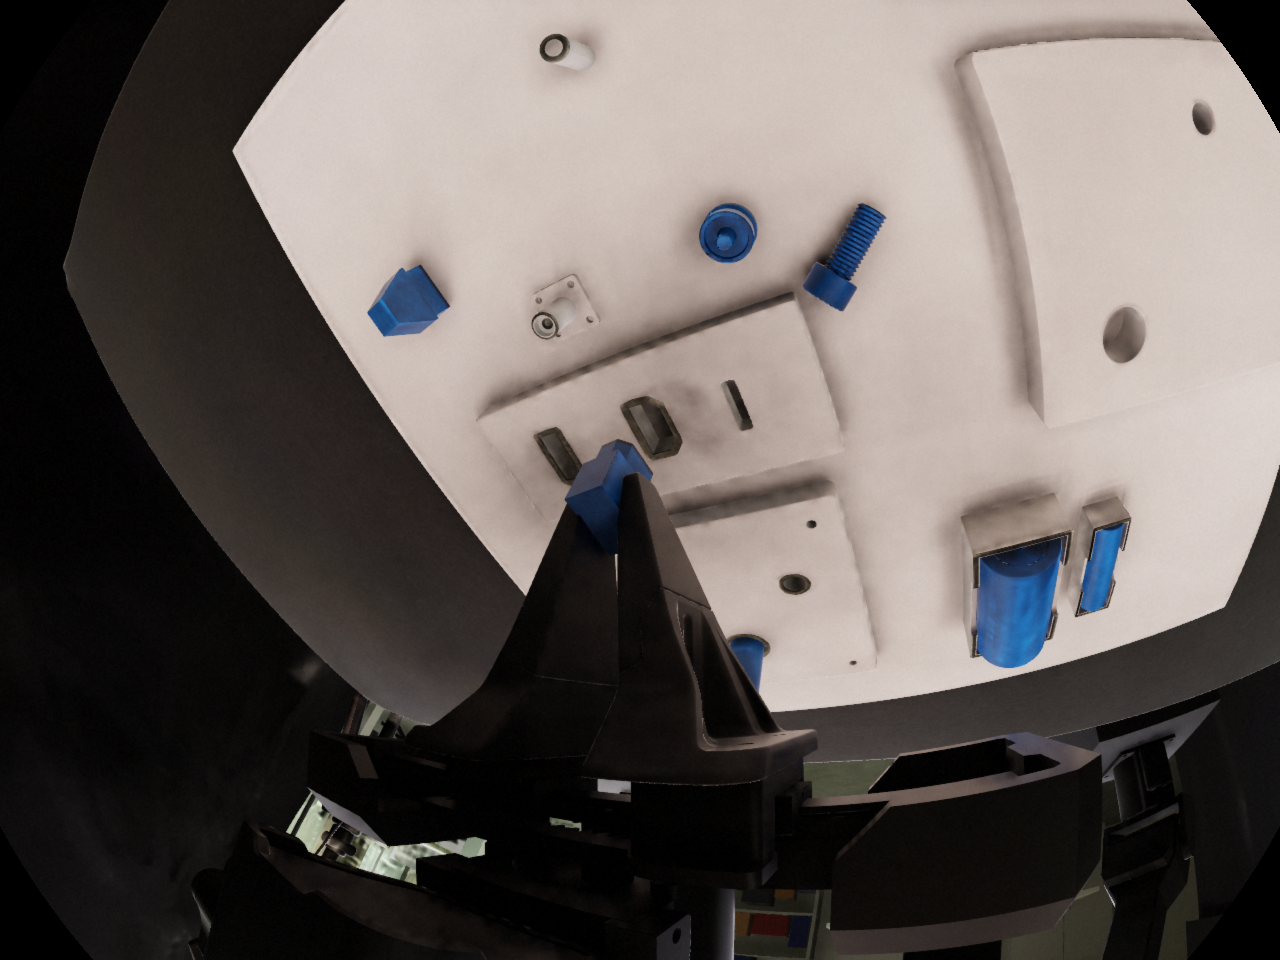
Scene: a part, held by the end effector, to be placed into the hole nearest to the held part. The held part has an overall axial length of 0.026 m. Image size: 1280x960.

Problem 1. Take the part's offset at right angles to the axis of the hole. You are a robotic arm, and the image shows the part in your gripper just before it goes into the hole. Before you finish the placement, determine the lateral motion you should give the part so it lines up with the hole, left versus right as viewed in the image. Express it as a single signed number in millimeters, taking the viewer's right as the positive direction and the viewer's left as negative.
+2 mm
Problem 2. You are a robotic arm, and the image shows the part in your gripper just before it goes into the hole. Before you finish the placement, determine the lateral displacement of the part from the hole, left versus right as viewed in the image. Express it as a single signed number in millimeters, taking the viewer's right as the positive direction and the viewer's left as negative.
-2 mm
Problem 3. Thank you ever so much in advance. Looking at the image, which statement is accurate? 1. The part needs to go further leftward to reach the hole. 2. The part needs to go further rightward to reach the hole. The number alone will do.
2
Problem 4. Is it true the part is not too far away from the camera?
No
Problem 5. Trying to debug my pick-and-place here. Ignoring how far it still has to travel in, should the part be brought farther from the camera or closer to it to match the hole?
Closer
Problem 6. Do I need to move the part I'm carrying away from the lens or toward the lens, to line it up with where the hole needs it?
I need to move it toward the lens.
